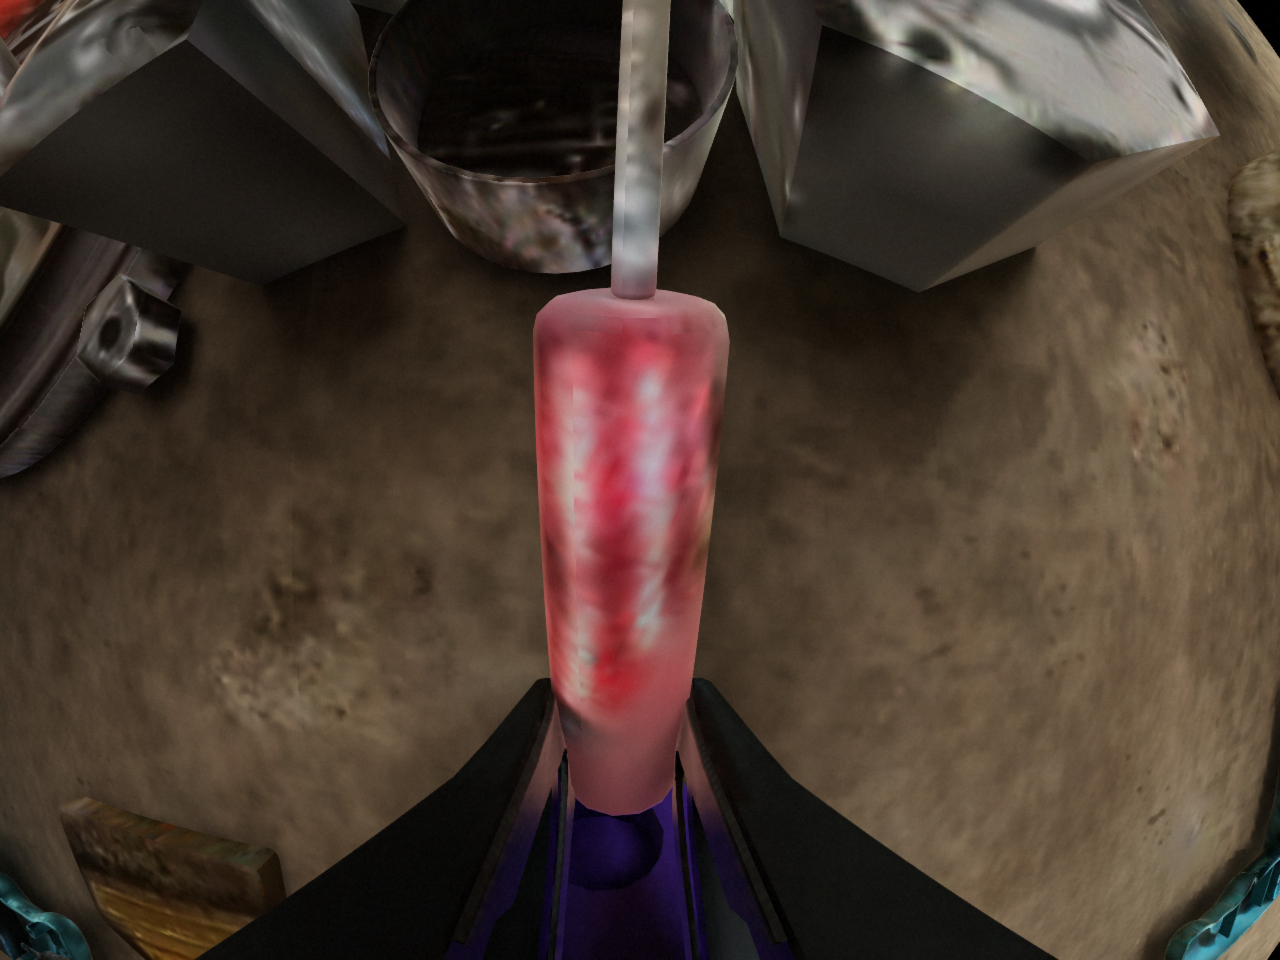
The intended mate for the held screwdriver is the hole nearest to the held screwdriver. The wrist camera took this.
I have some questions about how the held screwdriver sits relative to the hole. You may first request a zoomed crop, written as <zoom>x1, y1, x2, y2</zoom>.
<zoom>280, 240, 1000, 960</zoom>
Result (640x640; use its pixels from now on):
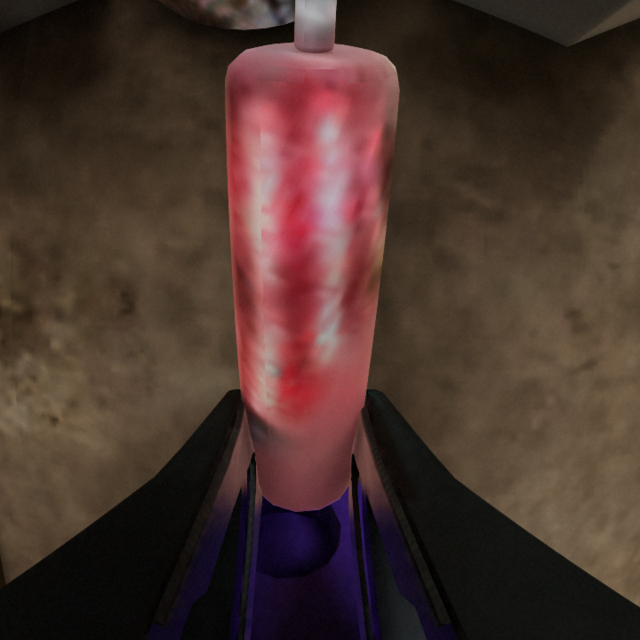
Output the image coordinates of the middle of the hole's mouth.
(285, 530)
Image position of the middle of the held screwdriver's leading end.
(301, 474)
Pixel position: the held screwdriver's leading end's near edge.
(300, 515)
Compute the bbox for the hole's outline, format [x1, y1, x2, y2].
[228, 486, 341, 577]
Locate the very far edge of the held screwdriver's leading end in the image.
(302, 437)
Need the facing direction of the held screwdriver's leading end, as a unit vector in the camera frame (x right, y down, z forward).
[-0.04, 0.89, 0.46]
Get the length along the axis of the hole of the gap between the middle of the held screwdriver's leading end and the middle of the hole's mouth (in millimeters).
20.6 mm
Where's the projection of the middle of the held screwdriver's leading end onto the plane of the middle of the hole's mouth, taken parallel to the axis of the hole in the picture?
(298, 522)
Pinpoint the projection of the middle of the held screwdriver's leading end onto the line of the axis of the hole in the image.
(286, 482)
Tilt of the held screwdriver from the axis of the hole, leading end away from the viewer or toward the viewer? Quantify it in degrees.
Away, 1 deg
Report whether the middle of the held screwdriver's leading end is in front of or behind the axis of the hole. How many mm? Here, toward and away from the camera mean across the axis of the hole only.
Behind, 2.4 mm
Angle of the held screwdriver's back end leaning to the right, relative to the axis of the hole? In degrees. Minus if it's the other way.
-1
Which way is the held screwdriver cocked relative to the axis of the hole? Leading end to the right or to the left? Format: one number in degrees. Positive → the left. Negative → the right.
-1
